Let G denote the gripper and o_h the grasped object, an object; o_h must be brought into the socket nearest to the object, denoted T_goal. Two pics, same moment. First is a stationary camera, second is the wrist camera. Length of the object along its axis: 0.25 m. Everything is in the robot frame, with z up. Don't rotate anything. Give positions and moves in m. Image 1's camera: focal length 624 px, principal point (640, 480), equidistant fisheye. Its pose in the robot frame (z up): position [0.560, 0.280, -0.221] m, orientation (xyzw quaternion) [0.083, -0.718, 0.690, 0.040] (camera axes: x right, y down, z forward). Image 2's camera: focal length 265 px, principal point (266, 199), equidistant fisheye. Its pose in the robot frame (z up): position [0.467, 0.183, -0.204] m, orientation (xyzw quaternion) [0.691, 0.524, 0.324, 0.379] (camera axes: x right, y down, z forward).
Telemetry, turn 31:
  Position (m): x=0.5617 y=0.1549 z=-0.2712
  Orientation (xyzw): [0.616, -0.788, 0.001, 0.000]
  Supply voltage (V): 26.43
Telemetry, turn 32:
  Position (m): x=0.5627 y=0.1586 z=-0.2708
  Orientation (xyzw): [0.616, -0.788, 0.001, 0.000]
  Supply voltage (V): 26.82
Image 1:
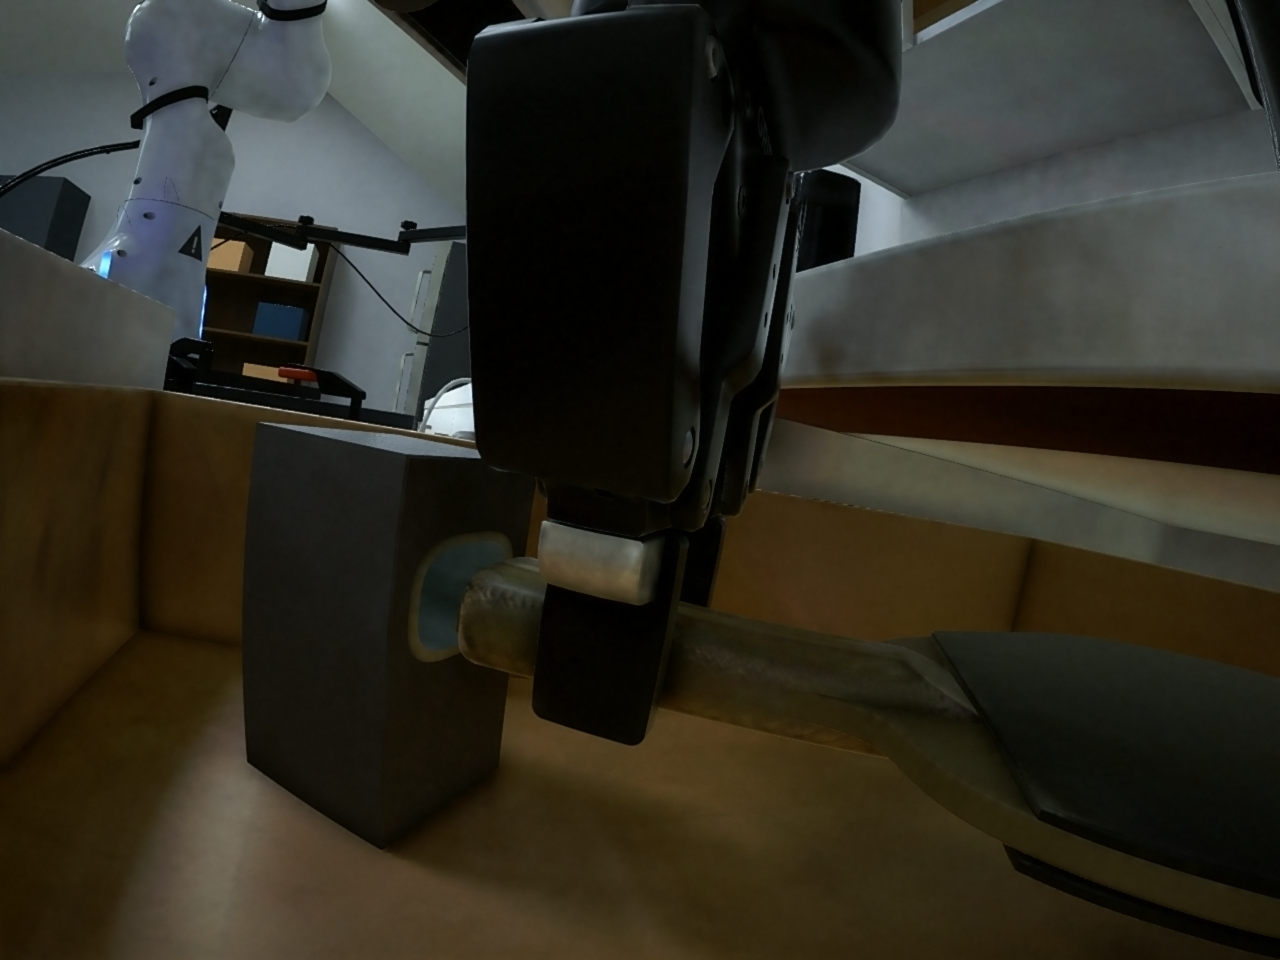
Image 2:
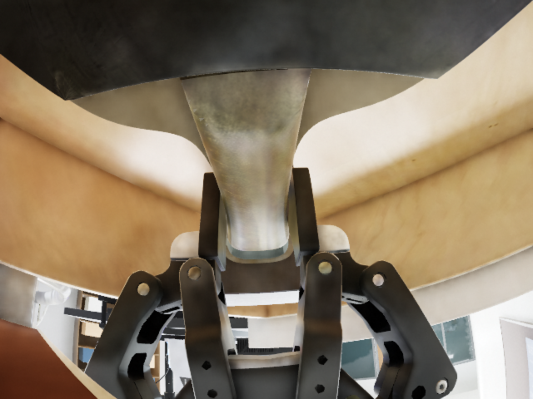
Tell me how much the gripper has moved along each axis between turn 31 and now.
x=0.0010 y=0.0037 z=0.0004

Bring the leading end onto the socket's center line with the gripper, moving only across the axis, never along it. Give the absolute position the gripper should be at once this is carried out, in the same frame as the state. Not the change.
x=0.5627 y=0.1584 z=-0.2706
